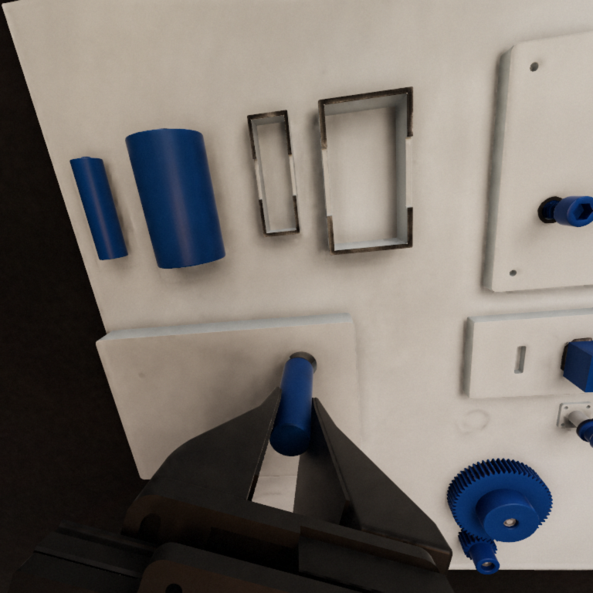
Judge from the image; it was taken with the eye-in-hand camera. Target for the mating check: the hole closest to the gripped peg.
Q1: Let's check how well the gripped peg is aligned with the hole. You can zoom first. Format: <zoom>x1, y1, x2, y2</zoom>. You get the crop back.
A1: <zoom>210, 320, 360, 470</zoom>
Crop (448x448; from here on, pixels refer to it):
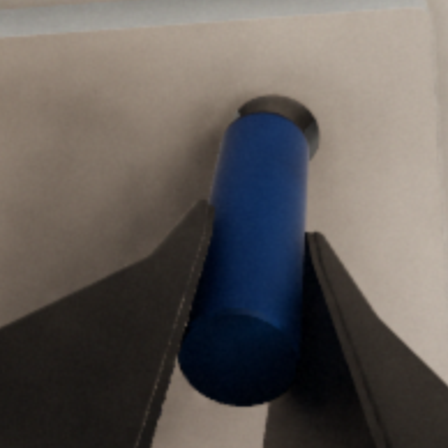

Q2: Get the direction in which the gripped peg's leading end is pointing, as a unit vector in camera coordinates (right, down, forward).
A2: [0.07, -0.32, 0.94]

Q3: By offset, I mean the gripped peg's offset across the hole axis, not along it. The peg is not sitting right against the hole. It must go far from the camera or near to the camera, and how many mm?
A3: Far from the camera, by 3.9 mm.

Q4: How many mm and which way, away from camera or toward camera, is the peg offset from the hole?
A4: 3.9 mm toward the camera.

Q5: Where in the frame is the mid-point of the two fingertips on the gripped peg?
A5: [254, 256]

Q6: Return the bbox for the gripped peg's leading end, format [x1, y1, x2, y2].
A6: [220, 109, 309, 186]

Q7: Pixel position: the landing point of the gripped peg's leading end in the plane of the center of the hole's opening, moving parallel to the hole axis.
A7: [268, 117]

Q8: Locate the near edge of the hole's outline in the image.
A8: [278, 96]

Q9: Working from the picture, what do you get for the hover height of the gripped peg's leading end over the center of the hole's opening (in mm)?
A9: 11.3

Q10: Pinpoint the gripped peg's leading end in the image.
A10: [264, 149]

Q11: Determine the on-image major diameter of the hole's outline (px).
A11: 90

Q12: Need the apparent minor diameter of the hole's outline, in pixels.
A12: 79

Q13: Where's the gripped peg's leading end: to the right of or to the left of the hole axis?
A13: Left

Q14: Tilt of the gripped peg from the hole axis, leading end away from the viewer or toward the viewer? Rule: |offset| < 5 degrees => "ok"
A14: ok

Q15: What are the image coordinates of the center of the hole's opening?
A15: [274, 136]

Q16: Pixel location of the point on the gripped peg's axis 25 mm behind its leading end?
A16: [253, 237]

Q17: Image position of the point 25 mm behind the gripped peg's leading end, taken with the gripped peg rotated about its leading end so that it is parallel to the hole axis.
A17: [254, 235]

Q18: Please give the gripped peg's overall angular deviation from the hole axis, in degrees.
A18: 1
